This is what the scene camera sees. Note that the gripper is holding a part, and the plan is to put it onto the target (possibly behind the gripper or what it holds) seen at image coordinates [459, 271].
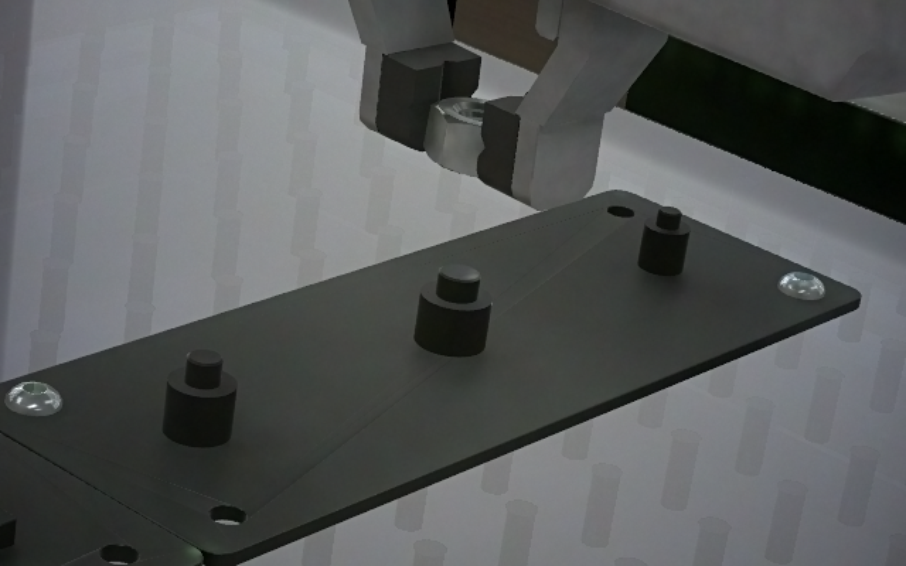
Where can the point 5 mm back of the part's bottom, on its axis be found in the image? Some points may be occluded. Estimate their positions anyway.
[480, 138]
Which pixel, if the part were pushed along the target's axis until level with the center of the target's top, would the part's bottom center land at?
[459, 273]
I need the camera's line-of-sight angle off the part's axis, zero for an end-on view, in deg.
73°
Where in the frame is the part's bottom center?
[475, 162]
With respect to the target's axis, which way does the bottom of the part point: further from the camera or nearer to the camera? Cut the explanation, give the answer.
Nearer
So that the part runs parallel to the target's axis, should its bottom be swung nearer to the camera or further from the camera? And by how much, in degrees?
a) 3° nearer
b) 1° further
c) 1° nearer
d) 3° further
d
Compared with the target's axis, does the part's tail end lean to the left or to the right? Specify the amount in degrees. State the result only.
Right, 2°
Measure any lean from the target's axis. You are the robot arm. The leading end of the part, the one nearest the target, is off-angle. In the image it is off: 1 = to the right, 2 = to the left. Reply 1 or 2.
2
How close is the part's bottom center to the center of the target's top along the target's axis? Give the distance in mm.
23.4 mm
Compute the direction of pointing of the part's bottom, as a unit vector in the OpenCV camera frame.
[-0.18, 0.92, 0.34]
